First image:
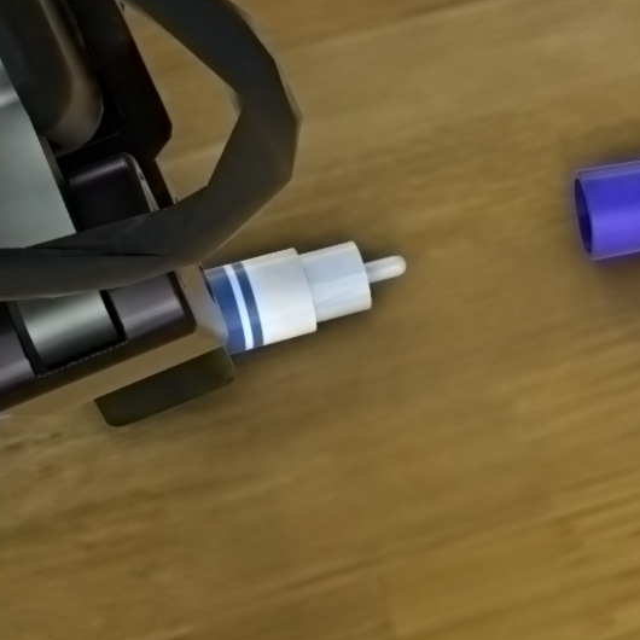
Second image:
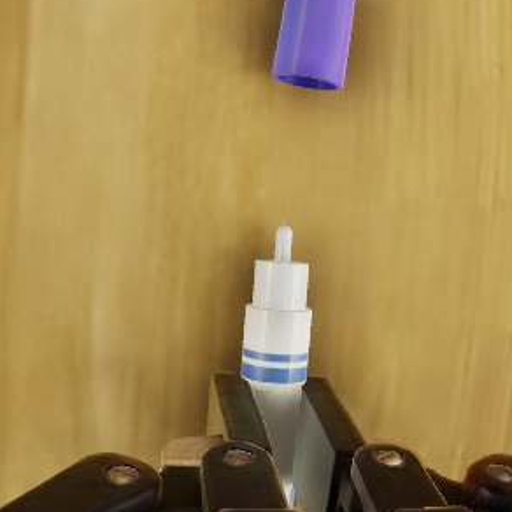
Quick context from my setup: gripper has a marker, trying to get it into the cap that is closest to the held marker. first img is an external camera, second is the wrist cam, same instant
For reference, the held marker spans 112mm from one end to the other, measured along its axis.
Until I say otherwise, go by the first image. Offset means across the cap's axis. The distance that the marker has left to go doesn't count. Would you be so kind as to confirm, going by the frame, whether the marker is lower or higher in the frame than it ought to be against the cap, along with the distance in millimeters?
Lower, 2.6 mm
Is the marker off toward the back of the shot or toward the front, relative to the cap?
Toward the back
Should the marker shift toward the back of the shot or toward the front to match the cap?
Toward the front
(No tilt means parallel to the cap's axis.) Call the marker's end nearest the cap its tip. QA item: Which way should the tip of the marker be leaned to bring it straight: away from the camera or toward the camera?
The tip should be leaned 6° toward the camera.
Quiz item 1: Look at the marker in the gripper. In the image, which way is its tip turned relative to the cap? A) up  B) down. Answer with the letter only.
A
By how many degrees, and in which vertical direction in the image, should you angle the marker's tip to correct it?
5° down
